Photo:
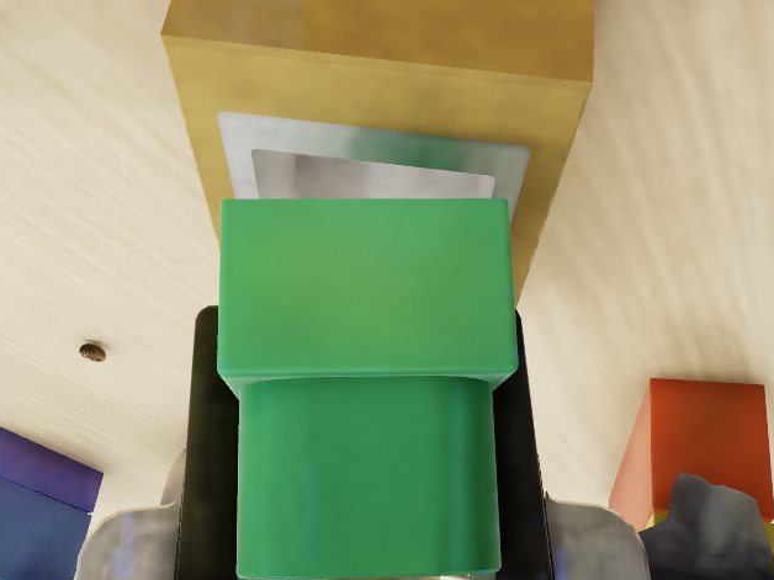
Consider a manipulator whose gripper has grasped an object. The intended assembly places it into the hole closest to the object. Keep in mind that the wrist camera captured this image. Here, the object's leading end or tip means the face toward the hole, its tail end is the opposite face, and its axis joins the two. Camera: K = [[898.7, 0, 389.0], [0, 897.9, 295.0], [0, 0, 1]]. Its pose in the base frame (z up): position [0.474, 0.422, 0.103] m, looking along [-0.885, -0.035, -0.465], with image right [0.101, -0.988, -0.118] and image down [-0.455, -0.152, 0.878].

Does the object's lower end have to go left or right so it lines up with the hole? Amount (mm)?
right, 1.6 mm
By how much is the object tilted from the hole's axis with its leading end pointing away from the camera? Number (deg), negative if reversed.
-13
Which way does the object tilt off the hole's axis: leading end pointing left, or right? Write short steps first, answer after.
Leading end at (359, 277)
30 mm back along its center line: (362, 495)
If it were straight, that would be at (327, 484)
The difference has a component of 37.3 px right
At about 7.75 px/mm, that's 37.3 / 7.75 = 4.8 mm
Its tail end leans asin(4.8 / 30) = 9° that way, so its leading end points left
Answer: left
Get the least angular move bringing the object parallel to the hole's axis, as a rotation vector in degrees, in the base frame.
[-9, 13, 0]
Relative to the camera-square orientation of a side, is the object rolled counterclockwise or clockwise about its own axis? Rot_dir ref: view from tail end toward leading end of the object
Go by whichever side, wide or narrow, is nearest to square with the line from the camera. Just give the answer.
clockwise
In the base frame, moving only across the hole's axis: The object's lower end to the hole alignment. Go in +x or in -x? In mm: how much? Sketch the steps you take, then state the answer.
Move right ≈ 1.6 mm, along [0.01, -1.00, 0.00]
Move away from the camera ≈ 19.5 mm, along [-1.00, -0.01, 0.00]
x: 1.6 × 0.01 + 19.5 × -1.0 = -19.5 mm
Answer: -x, 19.5 mm
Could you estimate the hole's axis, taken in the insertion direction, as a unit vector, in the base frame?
[0.00, 0.00, -1.00]
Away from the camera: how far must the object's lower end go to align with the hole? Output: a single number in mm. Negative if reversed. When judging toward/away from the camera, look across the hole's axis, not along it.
19.5
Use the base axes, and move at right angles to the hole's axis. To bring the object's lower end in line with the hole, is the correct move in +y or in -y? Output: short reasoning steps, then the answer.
Move right ≈ 1.6 mm, along [0.01, -1.00, 0.00]
Move away from the camera ≈ 19.5 mm, along [-1.00, -0.01, 0.00]
y: 1.6 × -1.0 + 19.5 × -0.01 = -1.8 mm
Answer: -y
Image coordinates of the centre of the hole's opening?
(369, 278)
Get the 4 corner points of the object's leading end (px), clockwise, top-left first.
(219, 199), (509, 198), (443, 324), (265, 326)
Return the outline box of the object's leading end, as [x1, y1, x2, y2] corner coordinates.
[219, 198, 509, 326]
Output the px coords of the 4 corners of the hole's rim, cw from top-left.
(250, 148), (495, 176), (451, 367), (285, 347)
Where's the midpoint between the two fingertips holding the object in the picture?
(360, 332)
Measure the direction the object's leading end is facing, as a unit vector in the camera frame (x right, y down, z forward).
[-0.02, -0.97, 0.25]
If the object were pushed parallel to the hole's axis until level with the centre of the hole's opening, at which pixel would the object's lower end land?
(369, 214)
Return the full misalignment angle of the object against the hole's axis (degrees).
16°
